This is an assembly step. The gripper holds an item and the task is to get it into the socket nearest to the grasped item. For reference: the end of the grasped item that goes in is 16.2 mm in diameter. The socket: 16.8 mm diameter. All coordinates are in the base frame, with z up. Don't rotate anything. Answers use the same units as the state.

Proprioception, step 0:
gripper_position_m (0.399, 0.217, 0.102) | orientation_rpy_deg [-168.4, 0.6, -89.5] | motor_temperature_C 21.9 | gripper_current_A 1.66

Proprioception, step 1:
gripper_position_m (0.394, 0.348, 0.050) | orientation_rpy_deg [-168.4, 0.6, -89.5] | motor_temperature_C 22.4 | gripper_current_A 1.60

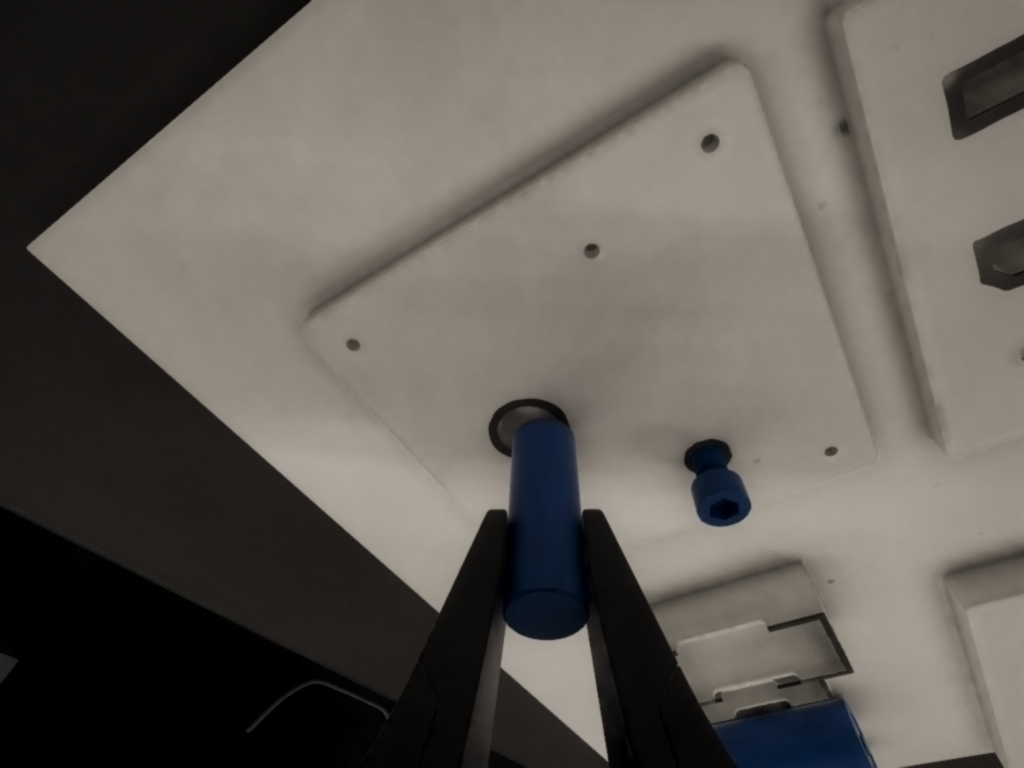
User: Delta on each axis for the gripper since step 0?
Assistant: (-0.005, 0.131, -0.052)
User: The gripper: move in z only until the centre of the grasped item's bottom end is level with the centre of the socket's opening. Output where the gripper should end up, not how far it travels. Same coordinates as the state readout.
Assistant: (0.394, 0.348, 0.044)
